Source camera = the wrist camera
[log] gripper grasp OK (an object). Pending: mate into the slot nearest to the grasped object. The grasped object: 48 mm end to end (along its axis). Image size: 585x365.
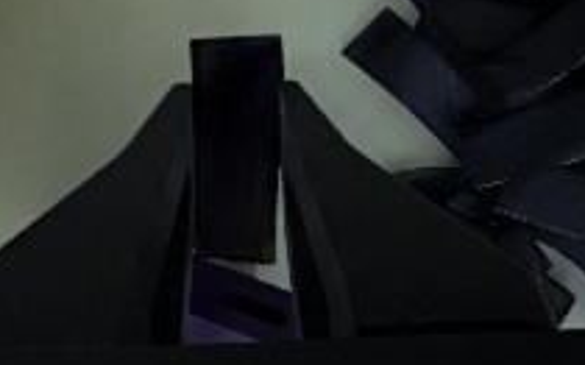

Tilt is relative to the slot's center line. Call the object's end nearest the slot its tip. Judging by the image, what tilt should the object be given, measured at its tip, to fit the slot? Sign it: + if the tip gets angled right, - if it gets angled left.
-15°

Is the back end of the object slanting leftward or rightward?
It slants leftward.

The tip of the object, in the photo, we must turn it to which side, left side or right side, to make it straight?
left

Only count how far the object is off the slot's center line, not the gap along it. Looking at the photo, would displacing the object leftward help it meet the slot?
No

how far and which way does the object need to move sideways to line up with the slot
4 mm right

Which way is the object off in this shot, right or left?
It's off to the left.

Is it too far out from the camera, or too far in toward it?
Too far out from the camera, 6 mm.
